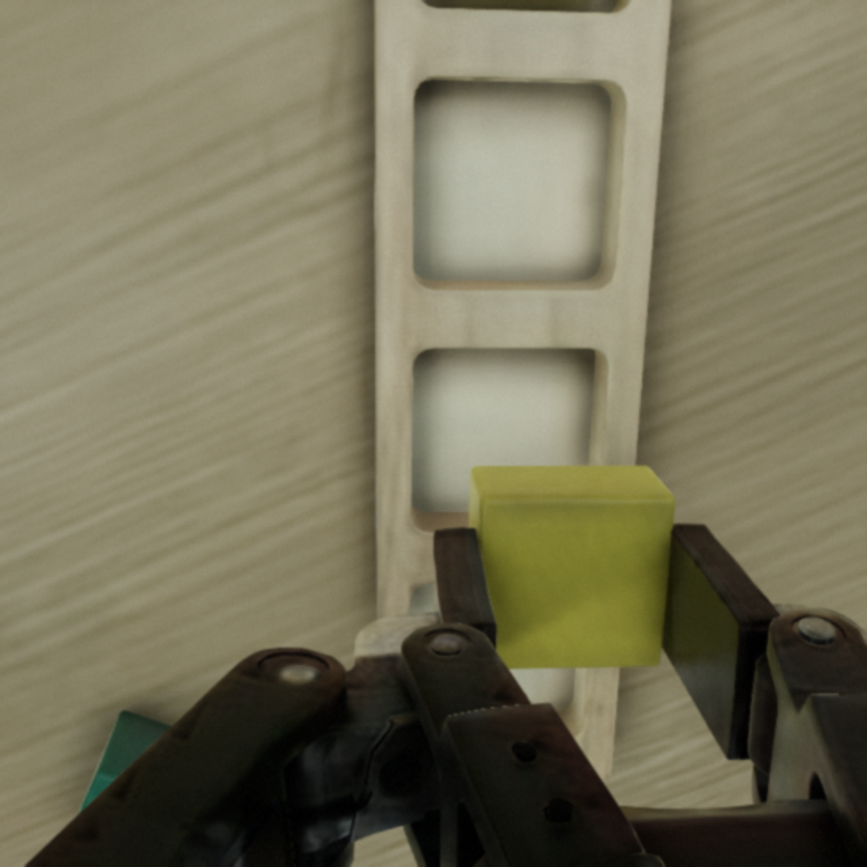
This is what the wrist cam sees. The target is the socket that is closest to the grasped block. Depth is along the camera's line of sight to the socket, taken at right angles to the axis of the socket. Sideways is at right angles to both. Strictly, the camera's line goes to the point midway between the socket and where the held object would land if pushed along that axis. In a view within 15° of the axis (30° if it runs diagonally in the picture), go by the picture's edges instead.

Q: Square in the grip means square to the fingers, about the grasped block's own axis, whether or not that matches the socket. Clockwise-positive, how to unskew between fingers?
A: -2°
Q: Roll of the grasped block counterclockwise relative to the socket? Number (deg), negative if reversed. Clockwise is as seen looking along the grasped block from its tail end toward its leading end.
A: 0
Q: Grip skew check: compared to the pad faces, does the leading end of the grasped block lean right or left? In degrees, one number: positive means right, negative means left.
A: 0
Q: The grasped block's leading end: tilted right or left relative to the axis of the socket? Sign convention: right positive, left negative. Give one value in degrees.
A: 0
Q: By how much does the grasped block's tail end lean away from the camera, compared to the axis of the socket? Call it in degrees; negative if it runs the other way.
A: -1
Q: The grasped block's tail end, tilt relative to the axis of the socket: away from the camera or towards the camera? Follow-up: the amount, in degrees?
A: 1° towards
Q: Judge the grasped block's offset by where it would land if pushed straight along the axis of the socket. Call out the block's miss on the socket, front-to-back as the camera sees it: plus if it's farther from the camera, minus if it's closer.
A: +10.9 mm
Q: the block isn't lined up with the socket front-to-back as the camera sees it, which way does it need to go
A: forward, toward the camera
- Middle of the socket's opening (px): (508, 442)
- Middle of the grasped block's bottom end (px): (555, 546)
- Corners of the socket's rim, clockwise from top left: (412, 348), (610, 348), (597, 530), (410, 533)
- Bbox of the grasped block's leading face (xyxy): [464, 463, 649, 625]
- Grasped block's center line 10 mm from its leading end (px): (566, 569)
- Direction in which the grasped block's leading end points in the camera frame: [-0.07, -0.28, 0.96]
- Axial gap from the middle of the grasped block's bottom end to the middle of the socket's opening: 30.2 mm
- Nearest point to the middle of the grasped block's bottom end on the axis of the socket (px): (533, 494)
